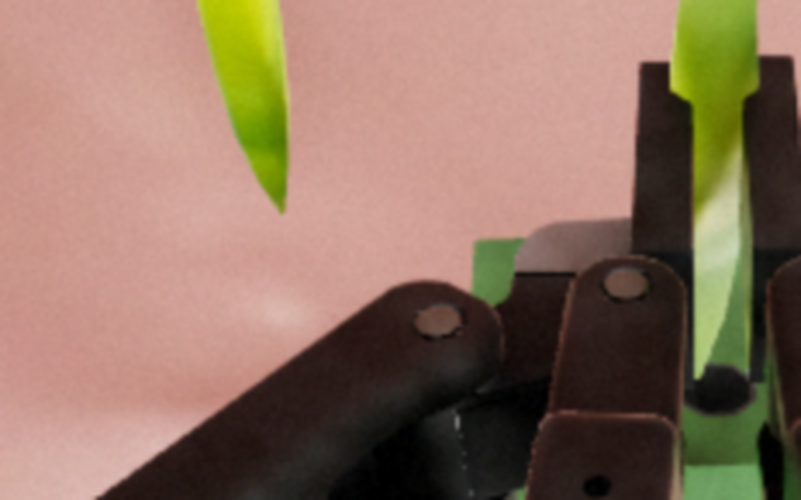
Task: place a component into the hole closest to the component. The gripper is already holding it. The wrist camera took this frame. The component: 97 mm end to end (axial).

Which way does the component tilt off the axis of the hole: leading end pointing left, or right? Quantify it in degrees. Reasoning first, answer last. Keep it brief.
Leading end at (696, 377)
50 mm back along its center line: (709, 140)
If it were straight, that would be at (705, 89)
The difference has a component of 6.0 px right
At about 7.72 px/mm, that's 6.0 / 7.72 = 0.8 mm
Its rear end leans asin(0.8 / 50) = 1° that way, so its leading end points left
Answer: 1° left
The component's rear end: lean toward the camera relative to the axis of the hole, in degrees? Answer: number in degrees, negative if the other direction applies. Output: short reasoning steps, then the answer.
Leading end at (696, 377)
50 mm back along its center line: (709, 140)
If it were straight, that would be at (705, 89)
The difference has a component of 41.7 px toward the camera
At about 3.8 px/mm, that's 41.7 / 3.8 = 11.0 mm
Its rear end leans asin(11.0 / 50) = 13° that way, so its leading end points away from the camera
Answer: 13
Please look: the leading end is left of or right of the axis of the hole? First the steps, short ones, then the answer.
Leading end at (696, 377), hole at (715, 389)
Gap along the axis ≈ 1.9 mm
Pushed straight in, it lands at (695, 386)
Its miss has a component of 19.5 px left
Scale that way ≈ 6.44 px/mm
Offset = 19.5 / 6.44 = 3.0 mm
Answer: left
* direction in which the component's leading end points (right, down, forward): [-0.03, 0.65, 0.76]
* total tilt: 13°
